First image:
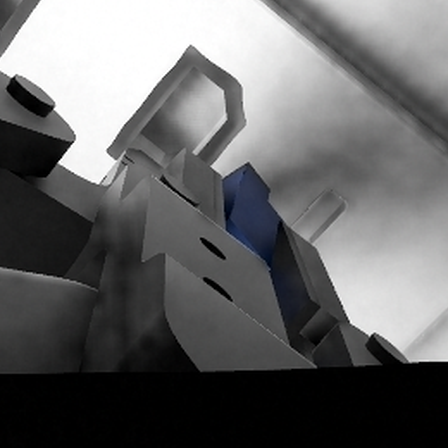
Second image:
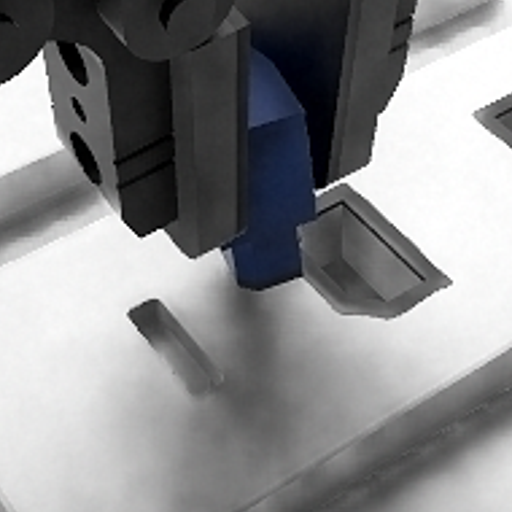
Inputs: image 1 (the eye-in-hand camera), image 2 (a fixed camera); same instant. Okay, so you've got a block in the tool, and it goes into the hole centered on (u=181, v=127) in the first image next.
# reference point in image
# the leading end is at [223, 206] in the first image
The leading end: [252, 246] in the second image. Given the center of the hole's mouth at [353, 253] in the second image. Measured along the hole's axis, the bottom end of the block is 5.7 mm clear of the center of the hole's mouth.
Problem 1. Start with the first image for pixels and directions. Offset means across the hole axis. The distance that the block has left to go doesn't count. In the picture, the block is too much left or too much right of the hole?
Too much right

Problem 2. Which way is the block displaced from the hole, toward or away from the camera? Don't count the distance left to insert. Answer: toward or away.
away

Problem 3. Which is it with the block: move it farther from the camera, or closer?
Move it closer to the camera, 8 mm.

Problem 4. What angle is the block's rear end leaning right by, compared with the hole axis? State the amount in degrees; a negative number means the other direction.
-1

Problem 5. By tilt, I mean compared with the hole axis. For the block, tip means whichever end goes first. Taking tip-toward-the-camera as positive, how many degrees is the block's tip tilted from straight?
7 degrees

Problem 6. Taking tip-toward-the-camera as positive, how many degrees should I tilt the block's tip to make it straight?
-7 degrees
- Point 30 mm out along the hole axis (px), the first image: [153, 184]
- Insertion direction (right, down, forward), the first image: [0.16, -0.30, 0.94]
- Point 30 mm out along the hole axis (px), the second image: [358, 78]
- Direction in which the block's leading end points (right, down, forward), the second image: [0.07, 0.76, 0.65]
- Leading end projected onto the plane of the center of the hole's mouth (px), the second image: [253, 276]
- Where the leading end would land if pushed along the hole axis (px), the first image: [226, 194]
